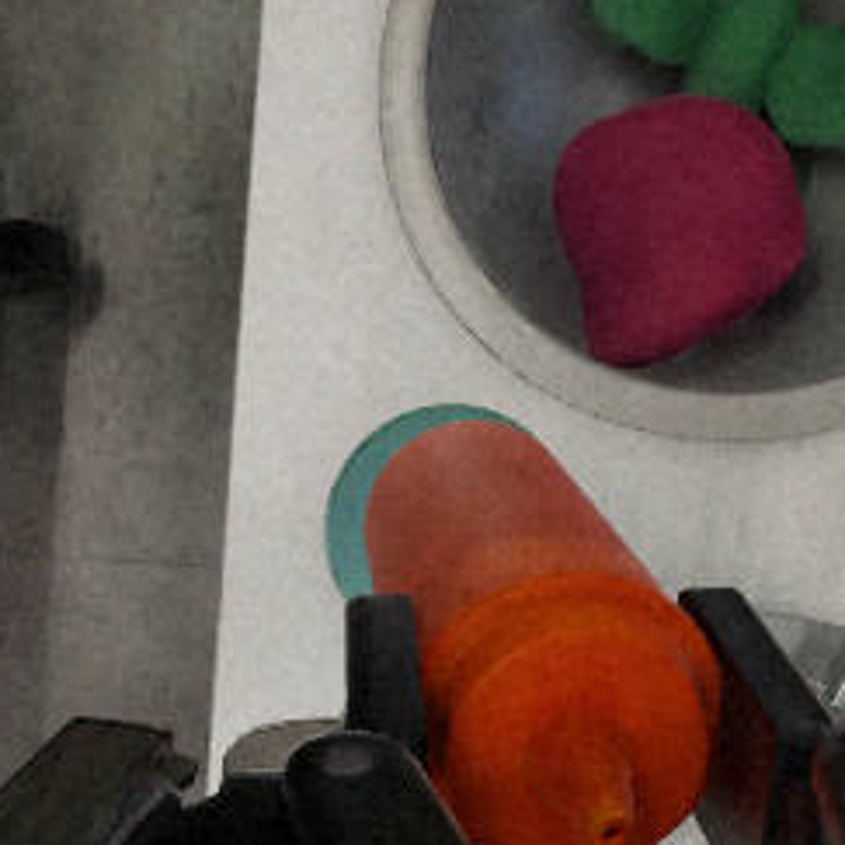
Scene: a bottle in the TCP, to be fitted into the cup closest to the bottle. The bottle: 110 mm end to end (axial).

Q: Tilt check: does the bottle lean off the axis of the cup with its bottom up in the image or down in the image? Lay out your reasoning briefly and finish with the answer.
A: Bottom at x=468, y=524
50 mm back along its center line: x=516, y=627
If it were straight, that would be at x=445, y=481
The difference has a component of 144.6 px down in the image
At about 7.97 px/mm, that's 144.6 / 7.97 = 18.1 mm
Its upper end leans asin(18.1 / 50) = 21° that way, so its bottom points up in the image
Answer: up
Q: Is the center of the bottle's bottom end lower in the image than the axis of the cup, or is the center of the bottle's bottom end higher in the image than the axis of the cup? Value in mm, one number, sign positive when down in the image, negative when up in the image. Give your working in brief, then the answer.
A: Bottom at x=468, y=524, cup at x=447, y=530
Gap along the axis ≈ 41.5 mm
Pushed straight in, it lands at x=481, y=548
Its miss has a component of 18.9 px down in the image
Scale that way ≈ 5.35 px/mm
Offset = 18.9 / 5.35 = 3.5 mm
Answer: 3.5
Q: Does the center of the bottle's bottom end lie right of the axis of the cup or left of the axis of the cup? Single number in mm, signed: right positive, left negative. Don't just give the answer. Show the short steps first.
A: Bottom at x=468, y=524, cup at x=447, y=530
Gap along the axis ≈ 41.5 mm
Pushed straight in, it lands at x=481, y=548
Its miss has a component of 34.3 px right
Scale that way ≈ 5.35 px/mm
Offset = 34.3 / 5.35 = 6.4 mm
Answer: 6.4
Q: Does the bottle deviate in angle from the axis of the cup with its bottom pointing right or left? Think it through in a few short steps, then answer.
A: Bottom at x=468, y=524
50 mm back along its center line: x=516, y=627
If it were straight, that would be at x=445, y=481
The difference has a component of 69.8 px right
At about 7.98 px/mm, that's 69.8 / 7.98 = 8.7 mm
Its upper end leans asin(8.7 / 50) = 10° that way, so its bottom points left
Answer: left
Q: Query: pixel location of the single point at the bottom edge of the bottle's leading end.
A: x=463, y=625
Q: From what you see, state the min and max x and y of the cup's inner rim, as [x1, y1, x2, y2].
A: [330, 409, 568, 649]
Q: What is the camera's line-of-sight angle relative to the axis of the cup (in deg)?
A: 7°
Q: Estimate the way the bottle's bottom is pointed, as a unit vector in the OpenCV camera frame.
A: [-0.02, -0.40, 0.92]
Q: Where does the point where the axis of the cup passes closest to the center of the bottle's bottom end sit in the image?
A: x=428, y=503
